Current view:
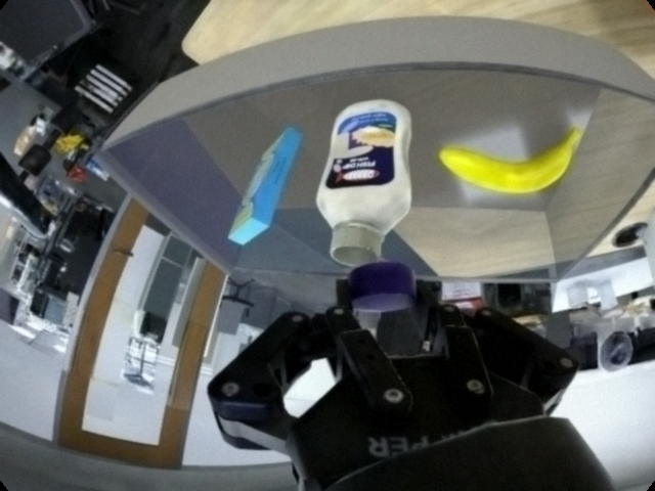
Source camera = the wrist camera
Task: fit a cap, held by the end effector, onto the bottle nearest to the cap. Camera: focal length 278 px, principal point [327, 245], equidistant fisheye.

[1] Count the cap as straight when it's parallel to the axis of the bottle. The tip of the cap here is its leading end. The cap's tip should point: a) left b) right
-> b

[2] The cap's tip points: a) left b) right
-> a

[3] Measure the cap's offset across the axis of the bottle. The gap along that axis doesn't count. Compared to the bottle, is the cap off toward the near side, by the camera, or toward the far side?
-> Toward the near side, 25.6 mm.

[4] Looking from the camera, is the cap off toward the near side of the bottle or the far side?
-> Near side

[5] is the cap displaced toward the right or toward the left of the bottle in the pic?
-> toward the right

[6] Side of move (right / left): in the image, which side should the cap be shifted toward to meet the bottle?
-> Left
